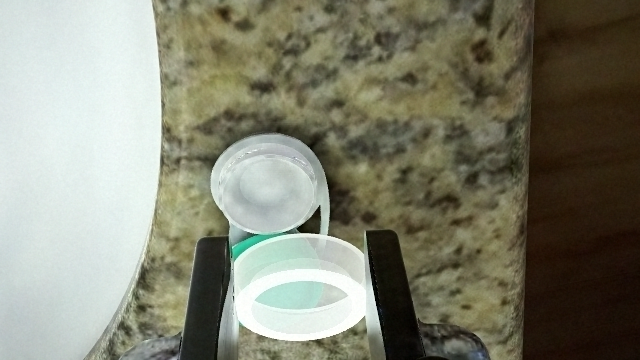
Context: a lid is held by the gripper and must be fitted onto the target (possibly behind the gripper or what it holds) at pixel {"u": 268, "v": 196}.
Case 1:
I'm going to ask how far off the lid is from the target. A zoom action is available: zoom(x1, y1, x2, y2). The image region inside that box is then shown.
zoom(110, 40, 430, 360)
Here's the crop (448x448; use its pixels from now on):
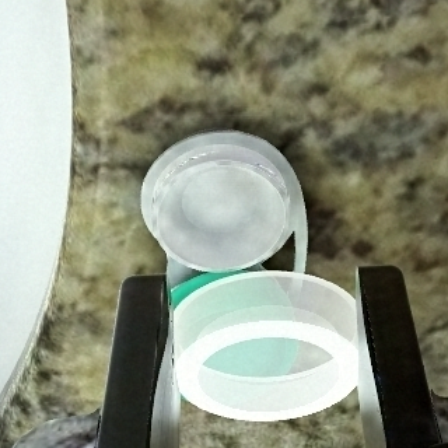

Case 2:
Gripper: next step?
Swing the lid's back end 3.8° right and 13.6° toward the camera, pivoting on its leading end. Move the lid 5.7 mm left and 4.0 mm away from the camera. Then guide it straight on.

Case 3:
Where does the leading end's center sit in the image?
[266, 329]

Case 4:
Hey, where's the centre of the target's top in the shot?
[221, 219]

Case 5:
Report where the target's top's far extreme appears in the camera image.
[228, 273]

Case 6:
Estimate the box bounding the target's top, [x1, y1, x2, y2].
[151, 161, 290, 273]

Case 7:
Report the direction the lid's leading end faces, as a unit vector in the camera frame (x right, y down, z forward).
[-0.06, -0.75, 0.66]

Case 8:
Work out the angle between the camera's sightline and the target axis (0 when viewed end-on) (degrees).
36.1

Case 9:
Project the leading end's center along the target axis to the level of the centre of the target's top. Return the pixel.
[249, 199]
